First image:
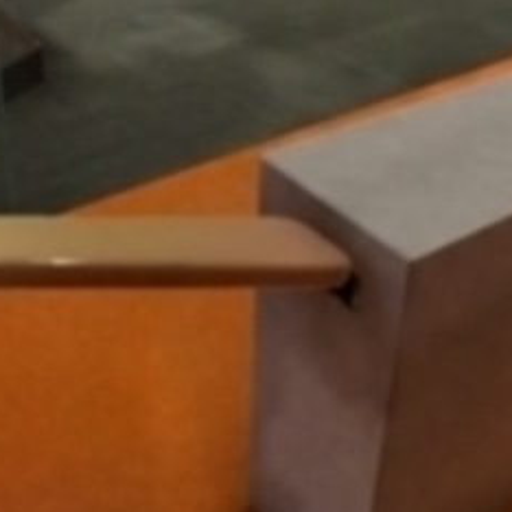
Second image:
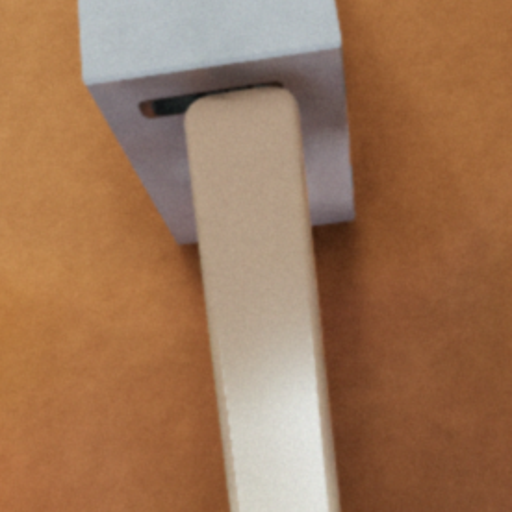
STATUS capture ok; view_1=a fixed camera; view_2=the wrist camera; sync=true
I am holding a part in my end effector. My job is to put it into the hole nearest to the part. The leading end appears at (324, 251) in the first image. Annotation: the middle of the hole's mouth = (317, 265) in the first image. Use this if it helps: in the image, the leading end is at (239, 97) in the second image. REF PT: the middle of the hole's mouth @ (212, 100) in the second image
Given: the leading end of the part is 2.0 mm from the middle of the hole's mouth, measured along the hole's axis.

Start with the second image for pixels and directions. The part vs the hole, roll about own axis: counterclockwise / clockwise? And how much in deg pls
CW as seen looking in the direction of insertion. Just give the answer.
0°
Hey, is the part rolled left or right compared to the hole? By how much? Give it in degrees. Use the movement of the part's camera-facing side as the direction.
0°
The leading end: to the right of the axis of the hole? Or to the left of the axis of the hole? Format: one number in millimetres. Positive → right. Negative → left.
+2.9
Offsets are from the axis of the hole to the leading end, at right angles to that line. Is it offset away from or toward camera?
Toward
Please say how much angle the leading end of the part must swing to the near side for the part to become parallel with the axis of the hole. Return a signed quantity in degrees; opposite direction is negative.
+21
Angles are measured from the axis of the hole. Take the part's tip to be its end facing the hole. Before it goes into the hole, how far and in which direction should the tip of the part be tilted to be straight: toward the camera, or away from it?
21° toward the camera
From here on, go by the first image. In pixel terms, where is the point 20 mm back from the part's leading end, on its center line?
(185, 252)
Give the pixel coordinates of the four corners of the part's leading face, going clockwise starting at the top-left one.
(298, 217), (361, 262), (351, 286), (290, 240)
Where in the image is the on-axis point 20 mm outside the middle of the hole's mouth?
(173, 325)
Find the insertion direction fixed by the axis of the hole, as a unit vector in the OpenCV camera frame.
[0.79, -0.29, 0.54]
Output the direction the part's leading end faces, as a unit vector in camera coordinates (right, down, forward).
[0.71, 0.04, 0.70]
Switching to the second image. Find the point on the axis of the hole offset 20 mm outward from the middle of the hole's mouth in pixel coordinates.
(232, 284)
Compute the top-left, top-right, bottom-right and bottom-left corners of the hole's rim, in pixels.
(148, 101), (270, 83), (274, 98), (155, 116)
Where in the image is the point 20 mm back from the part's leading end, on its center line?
(257, 255)
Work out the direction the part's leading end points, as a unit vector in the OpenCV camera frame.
[-0.08, -0.64, 0.77]
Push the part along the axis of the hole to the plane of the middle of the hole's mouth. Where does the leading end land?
(237, 79)
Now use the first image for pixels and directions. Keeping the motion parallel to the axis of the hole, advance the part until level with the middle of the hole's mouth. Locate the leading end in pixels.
(337, 245)
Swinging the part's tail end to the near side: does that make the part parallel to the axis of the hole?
No
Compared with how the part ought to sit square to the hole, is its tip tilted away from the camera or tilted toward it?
Away from the camera
